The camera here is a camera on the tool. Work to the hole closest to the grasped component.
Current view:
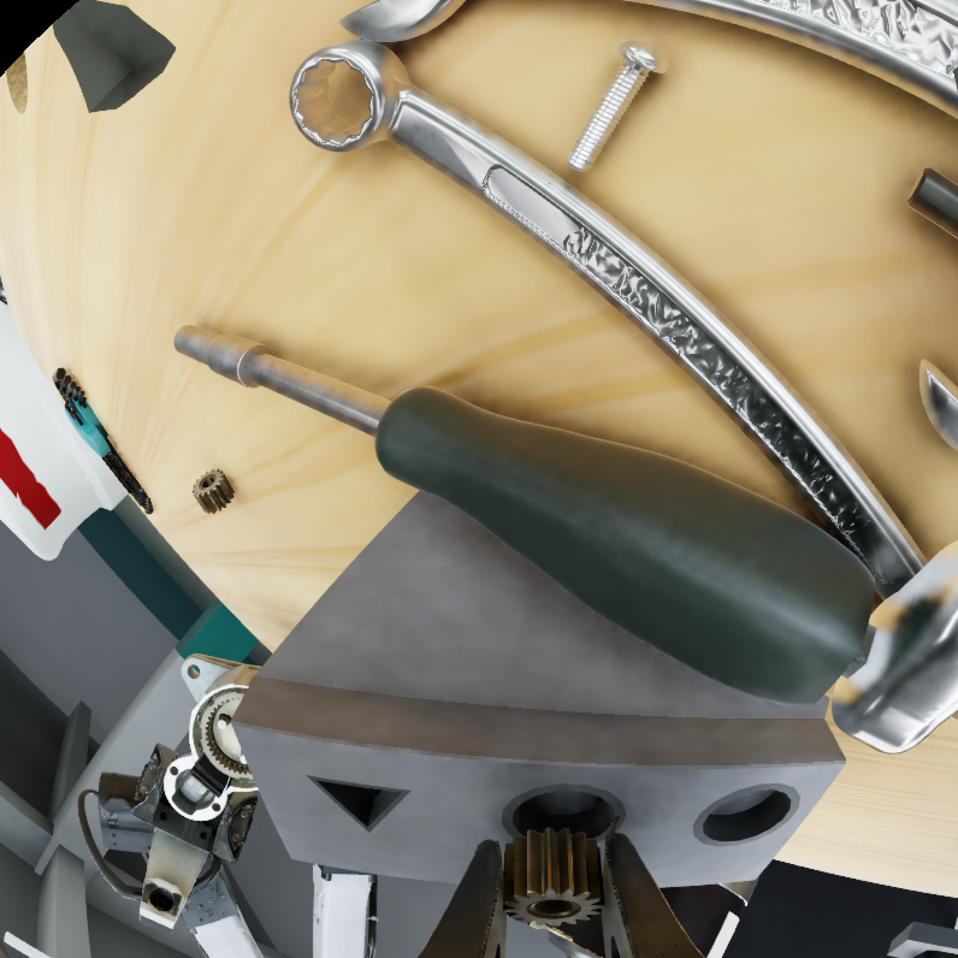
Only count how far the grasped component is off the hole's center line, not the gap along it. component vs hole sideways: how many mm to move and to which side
2.6 mm, right

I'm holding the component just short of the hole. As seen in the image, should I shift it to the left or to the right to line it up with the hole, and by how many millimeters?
To the right, 2.6 mm

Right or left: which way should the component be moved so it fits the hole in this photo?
right

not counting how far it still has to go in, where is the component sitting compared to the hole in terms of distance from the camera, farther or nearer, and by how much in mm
farther, 1.9 mm

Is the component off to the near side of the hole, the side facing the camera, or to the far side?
far

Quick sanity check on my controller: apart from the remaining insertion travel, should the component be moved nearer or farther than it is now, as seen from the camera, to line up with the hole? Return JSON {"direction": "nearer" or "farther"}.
{"direction": "nearer"}
